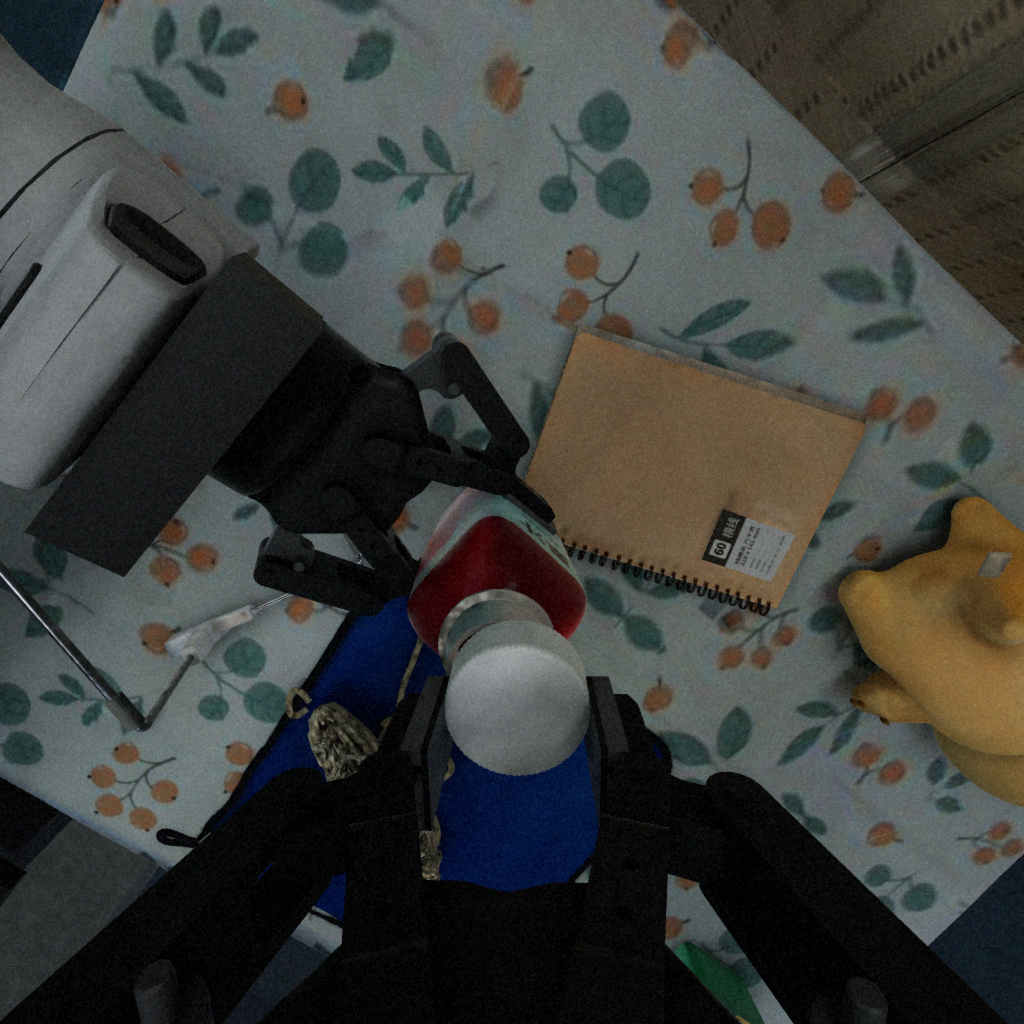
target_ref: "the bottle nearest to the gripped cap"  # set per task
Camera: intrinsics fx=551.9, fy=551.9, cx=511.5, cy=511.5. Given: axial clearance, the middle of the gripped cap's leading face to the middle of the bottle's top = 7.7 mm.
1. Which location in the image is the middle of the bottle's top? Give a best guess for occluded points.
(497, 670)
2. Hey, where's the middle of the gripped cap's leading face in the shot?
(518, 682)
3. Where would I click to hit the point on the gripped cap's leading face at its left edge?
(451, 683)
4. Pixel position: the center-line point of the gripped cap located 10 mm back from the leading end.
(517, 700)
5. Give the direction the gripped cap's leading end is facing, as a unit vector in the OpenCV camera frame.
[0.03, -0.21, 0.98]
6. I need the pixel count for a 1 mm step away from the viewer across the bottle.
2.9
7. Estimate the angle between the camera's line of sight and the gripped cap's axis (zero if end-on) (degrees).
29.5 deg
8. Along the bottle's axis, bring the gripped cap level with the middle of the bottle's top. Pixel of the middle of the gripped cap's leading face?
(517, 669)
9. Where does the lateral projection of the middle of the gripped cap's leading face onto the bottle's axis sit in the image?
(497, 683)
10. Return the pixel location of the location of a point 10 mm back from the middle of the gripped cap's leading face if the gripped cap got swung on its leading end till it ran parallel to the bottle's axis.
(519, 701)
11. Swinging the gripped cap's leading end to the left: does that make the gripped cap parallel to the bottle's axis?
yes
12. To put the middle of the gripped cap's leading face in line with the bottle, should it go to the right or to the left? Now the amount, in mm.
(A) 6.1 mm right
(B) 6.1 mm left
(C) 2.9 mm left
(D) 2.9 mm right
B
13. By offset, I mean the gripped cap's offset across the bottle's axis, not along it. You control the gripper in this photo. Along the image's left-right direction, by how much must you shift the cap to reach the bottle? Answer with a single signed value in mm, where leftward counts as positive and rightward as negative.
+6.1 mm
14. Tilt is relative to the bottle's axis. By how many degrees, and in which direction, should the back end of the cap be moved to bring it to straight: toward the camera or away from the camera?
1.5°, away from the camera
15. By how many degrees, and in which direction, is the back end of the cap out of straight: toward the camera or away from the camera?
1.5°, toward the camera
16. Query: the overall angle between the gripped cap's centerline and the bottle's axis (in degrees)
3.7 deg
